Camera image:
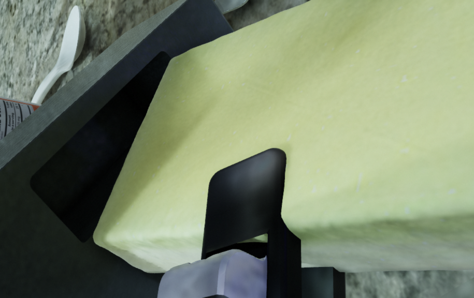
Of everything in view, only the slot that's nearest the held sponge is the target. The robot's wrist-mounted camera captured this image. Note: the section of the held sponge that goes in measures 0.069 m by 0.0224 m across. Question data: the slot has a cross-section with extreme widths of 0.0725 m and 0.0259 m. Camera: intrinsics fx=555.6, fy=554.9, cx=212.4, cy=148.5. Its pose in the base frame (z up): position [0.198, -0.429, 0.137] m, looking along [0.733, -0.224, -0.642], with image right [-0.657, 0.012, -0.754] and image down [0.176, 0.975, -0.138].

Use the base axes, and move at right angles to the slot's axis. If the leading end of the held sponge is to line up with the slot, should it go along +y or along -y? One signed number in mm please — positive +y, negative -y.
-9.0

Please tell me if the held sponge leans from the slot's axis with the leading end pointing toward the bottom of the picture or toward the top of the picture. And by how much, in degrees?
Up, 2°

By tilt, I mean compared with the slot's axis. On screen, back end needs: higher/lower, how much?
Higher, 2°

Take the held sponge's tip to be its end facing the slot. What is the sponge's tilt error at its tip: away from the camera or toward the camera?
The tip is off by 3° toward the camera.

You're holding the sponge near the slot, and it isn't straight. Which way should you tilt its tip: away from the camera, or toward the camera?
away

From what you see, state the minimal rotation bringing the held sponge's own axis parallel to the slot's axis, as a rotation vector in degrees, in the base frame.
[0, 4, 0]

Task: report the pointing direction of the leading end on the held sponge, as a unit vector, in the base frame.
[1.00, -0.01, 0.07]

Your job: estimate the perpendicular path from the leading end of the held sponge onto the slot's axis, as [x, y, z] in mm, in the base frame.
[0.0, -9.0, 3.4]

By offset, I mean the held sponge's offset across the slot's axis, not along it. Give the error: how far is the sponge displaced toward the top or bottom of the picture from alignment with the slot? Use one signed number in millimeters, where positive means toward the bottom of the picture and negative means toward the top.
+9.6 mm

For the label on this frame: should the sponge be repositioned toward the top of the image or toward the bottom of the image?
Top

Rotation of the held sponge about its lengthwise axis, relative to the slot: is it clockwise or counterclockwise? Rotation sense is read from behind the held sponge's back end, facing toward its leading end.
Counterclockwise
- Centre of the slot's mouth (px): [127, 137]
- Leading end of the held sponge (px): [156, 159]
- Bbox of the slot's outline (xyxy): [25, 48, 204, 244]
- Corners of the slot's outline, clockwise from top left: [25, 181], [163, 48], [204, 103], [83, 244]
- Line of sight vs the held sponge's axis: 40°
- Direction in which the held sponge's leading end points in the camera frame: [-0.71, 0.16, 0.69]
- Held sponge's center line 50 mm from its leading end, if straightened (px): [272, 126]
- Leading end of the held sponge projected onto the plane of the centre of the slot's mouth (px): [135, 165]
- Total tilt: 4°
